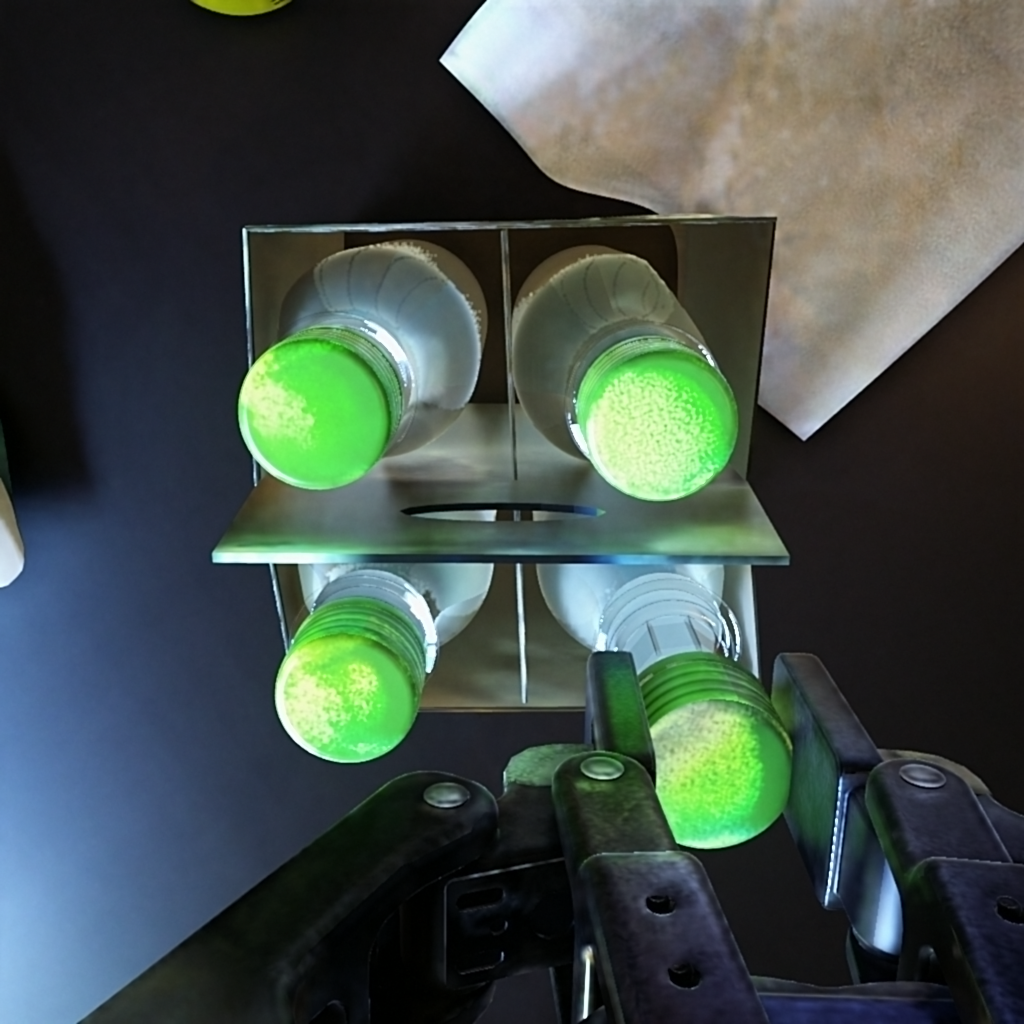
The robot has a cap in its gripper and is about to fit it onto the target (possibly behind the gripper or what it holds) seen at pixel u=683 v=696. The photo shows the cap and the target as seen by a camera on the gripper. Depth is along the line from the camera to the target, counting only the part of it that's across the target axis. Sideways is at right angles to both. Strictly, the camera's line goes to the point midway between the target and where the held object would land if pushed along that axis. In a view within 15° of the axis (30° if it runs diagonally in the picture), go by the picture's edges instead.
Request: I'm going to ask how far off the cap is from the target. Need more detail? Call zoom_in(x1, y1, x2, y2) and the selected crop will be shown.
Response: zoom_in(580, 580, 830, 830)
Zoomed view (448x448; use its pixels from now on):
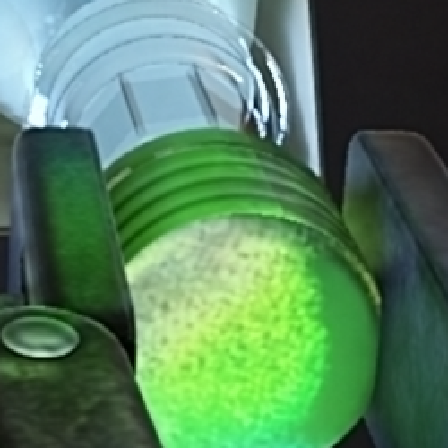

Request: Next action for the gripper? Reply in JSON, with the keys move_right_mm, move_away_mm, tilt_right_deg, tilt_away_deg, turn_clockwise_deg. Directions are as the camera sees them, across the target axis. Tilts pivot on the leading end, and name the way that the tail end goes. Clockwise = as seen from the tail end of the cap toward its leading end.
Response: {"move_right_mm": 0.0, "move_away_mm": 2.0, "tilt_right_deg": -1, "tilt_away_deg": 0, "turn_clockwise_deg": 0}

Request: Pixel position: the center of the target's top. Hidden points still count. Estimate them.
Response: (186, 209)

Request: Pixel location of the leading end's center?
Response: (202, 255)

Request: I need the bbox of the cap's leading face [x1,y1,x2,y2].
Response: [63, 125, 341, 379]

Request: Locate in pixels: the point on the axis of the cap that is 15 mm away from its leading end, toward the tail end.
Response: (234, 338)

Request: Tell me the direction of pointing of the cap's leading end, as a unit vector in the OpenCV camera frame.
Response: [-0.01, -0.27, 0.96]

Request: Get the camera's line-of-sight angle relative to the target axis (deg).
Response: 28 degrees

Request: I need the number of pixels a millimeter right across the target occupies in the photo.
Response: 10.1

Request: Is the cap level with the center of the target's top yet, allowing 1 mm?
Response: No

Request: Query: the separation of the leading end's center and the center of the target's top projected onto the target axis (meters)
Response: 0.0133 m

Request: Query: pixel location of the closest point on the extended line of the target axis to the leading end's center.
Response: (209, 273)

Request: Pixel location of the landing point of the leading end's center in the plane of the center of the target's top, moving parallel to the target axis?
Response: (179, 191)
